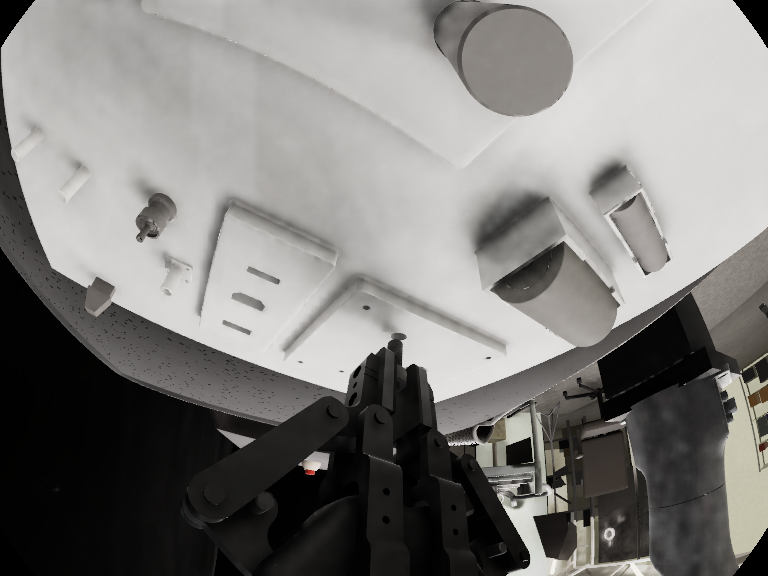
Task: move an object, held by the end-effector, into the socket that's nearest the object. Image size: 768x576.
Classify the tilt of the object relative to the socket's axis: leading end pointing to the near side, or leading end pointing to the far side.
far side
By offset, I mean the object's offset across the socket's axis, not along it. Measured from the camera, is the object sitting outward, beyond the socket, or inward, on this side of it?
Inward
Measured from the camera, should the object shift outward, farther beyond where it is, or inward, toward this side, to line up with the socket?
Outward
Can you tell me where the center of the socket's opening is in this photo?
(398, 336)
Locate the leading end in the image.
(395, 344)
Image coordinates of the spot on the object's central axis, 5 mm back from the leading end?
(394, 350)
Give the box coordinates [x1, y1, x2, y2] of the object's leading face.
[387, 338, 402, 349]
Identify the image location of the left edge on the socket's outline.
(390, 336)
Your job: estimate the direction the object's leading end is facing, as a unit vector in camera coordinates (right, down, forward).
[0.07, -0.54, 0.84]
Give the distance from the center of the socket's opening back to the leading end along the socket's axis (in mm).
6.1 mm
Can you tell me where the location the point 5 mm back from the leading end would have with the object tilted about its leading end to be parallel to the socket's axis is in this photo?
(394, 352)
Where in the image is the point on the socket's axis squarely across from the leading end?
(398, 346)
